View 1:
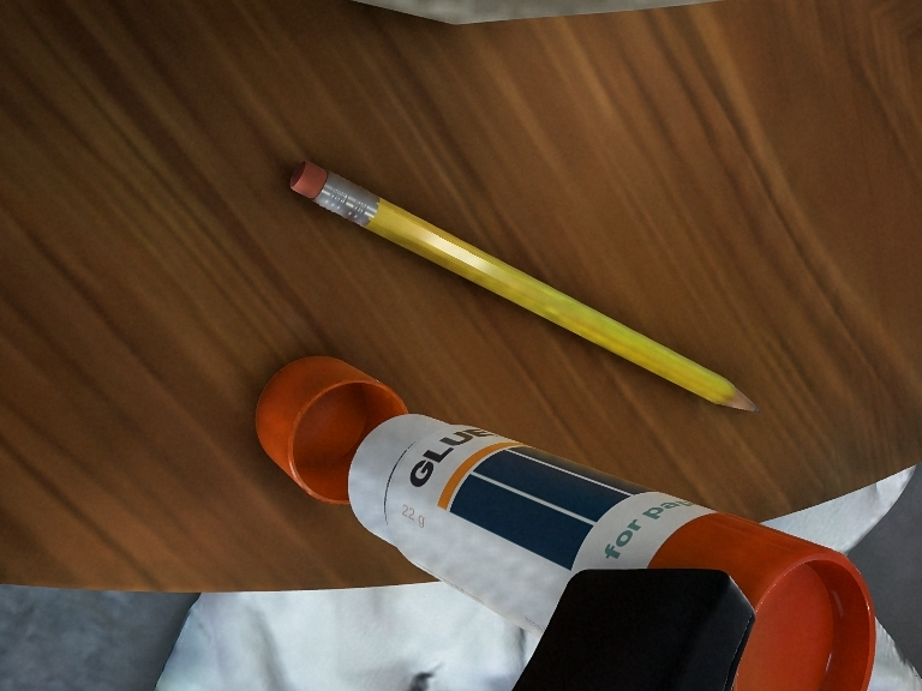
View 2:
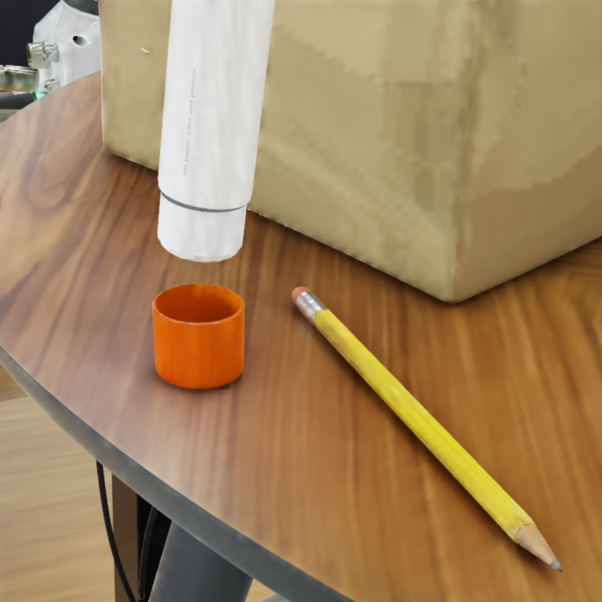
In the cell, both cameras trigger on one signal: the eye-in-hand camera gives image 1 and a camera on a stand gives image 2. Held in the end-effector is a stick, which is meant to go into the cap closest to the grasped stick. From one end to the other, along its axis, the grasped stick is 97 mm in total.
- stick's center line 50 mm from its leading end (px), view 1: x=557, y=539
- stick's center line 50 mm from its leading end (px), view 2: x=217, y=81
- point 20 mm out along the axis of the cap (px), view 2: x=197, y=243
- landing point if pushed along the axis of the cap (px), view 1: x=359, y=445
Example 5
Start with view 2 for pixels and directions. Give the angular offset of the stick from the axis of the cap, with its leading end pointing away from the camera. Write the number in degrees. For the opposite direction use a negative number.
-1
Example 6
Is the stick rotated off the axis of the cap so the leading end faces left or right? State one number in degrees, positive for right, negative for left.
-7
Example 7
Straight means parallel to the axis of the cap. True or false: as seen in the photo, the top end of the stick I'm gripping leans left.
False
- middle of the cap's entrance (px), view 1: x=351, y=441
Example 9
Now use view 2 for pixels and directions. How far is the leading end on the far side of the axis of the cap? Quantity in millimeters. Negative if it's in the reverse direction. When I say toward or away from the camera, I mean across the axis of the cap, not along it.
-2.0
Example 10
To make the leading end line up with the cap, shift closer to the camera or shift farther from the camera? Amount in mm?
farther, 2.0 mm
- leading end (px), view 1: x=399, y=473
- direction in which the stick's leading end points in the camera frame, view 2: [-0.14, 0.89, 0.44]
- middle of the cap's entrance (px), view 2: x=198, y=303
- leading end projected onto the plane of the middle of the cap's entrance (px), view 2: x=200, y=306
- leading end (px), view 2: x=199, y=247
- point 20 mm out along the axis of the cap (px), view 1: x=391, y=470
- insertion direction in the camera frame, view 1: [-0.47, -0.20, 0.86]
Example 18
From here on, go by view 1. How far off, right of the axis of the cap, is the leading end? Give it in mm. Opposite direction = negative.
1.7
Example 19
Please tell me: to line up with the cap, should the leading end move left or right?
left
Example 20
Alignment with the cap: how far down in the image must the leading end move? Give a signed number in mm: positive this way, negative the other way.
-1.1
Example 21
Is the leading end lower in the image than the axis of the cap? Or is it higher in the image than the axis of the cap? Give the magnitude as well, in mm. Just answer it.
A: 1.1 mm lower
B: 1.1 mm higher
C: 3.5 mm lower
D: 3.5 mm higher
A
